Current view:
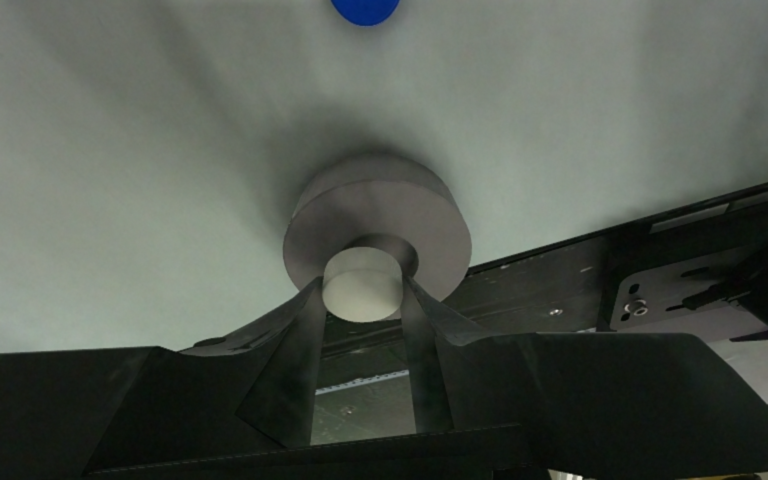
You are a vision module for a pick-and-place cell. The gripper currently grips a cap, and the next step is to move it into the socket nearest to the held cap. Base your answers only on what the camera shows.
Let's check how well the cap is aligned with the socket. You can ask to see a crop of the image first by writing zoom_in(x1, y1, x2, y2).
zoom_in(320, 190, 490, 360)
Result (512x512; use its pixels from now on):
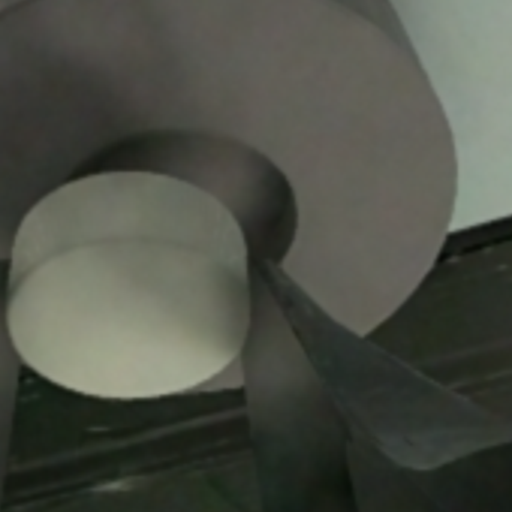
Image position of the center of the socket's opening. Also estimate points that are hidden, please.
[176, 226]
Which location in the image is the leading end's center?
[130, 260]
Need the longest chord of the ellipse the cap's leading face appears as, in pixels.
232 px
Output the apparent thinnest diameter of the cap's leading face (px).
164 px
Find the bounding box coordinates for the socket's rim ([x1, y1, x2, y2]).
[53, 128, 297, 308]
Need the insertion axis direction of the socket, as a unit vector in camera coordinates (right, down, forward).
[-0.04, -0.61, 0.79]
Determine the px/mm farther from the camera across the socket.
3.8
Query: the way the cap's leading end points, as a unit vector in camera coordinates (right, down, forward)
[-0.04, -0.61, 0.79]
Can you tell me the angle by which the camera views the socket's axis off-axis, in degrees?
43 deg
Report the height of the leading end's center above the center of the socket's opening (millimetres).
7.1 mm
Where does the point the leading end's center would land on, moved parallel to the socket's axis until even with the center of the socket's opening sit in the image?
[131, 233]
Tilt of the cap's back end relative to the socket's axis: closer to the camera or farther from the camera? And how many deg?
0 deg
